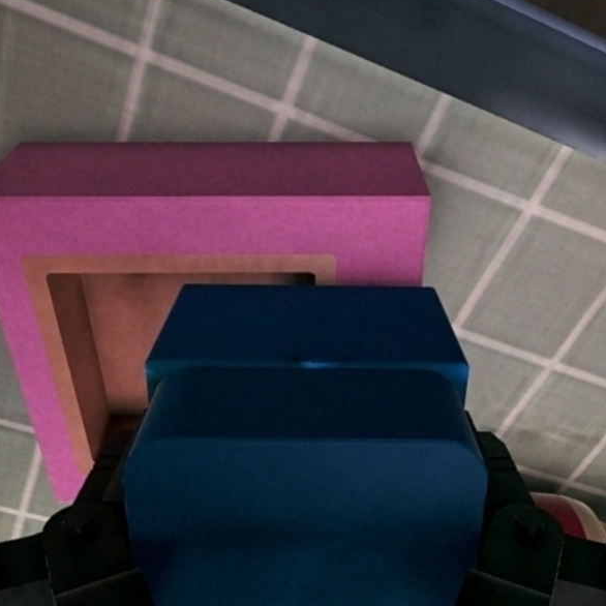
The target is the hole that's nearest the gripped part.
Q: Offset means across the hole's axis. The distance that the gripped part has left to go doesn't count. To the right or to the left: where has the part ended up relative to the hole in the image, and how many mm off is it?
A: To the right, 31 mm
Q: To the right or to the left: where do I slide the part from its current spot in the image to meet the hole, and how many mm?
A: To the left, 31 mm
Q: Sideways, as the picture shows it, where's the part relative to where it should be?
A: Too far right
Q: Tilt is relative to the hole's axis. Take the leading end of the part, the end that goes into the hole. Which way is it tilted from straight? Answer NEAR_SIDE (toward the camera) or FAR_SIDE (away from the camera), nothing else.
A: FAR_SIDE
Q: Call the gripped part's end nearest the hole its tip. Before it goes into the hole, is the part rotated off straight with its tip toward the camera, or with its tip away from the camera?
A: It's rotated with its tip away from the camera.
